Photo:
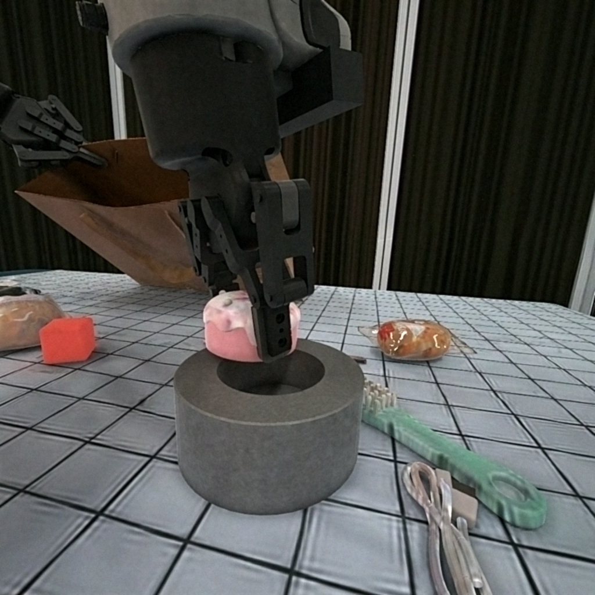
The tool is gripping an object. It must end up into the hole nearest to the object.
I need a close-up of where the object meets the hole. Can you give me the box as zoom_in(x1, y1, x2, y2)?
zoom_in(120, 250, 340, 470)
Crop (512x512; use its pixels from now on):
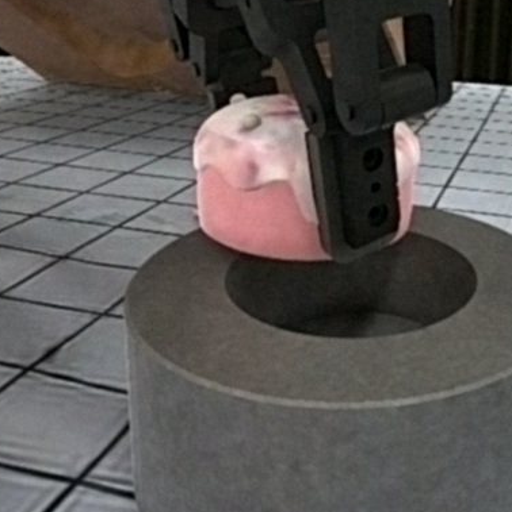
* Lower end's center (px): [306, 223]
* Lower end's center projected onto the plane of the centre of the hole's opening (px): [306, 232]
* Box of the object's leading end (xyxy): [202, 193, 405, 263]
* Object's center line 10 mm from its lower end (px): [307, 192]
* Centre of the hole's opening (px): [353, 271]
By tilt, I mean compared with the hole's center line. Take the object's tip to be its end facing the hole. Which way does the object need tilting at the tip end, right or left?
Right
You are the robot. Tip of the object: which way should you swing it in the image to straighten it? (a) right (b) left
a
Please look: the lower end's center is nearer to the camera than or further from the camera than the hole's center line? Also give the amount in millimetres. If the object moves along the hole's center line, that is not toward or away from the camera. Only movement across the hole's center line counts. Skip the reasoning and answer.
28.1 mm further
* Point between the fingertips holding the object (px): [306, 209]
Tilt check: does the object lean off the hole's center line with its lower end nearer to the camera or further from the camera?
Nearer
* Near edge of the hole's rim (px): [357, 338]
